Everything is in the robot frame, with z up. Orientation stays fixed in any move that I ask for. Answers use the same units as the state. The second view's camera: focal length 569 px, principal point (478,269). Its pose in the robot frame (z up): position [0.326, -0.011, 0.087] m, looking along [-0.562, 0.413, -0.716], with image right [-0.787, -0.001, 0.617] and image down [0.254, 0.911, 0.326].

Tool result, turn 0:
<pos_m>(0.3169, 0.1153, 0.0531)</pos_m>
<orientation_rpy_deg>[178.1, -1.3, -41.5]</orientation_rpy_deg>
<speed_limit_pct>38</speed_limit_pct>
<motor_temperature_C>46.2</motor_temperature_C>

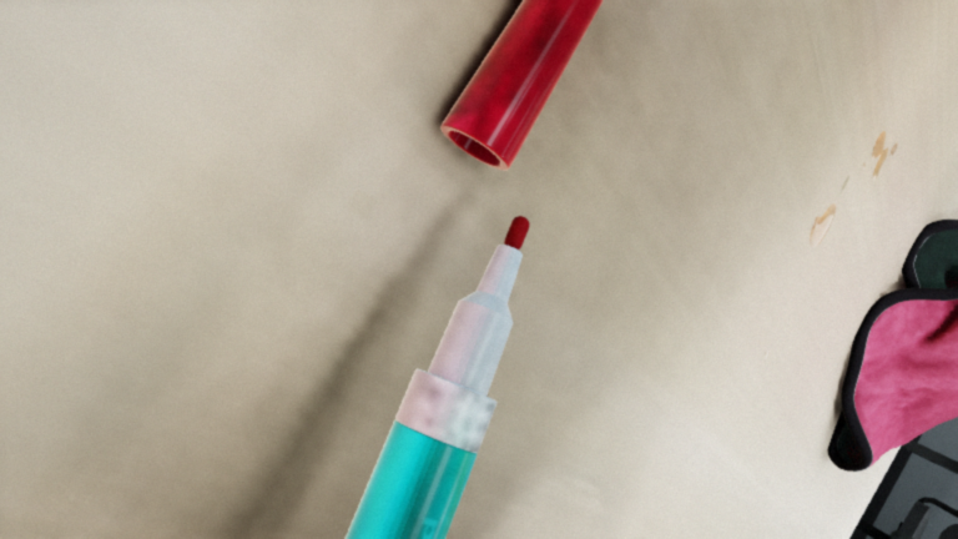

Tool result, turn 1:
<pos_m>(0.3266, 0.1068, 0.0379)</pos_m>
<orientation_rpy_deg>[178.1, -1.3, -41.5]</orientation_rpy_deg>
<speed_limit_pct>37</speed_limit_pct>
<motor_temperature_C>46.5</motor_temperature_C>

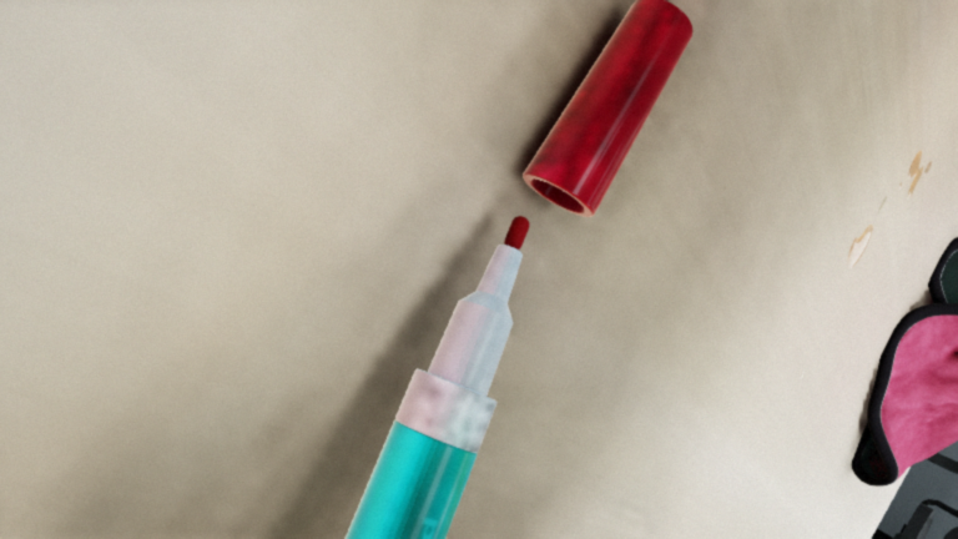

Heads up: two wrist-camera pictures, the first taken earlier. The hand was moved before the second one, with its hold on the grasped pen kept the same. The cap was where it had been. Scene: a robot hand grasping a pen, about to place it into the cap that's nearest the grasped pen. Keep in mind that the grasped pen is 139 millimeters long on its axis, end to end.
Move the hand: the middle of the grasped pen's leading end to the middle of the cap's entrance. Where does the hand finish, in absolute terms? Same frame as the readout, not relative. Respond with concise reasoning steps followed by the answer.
Now at (0.3266, 0.1068, 0.0379)
Move by (-0.0107, -0.0018, -0.0016)
x: 0.3266 - 0.0107 = 0.3159
y: 0.1068 - 0.0018 = 0.1050
z: 0.0379 - 0.0016 = 0.0363
Final answer: (0.3159, 0.1050, 0.0363)

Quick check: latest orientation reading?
[178.1, -1.3, -41.5]
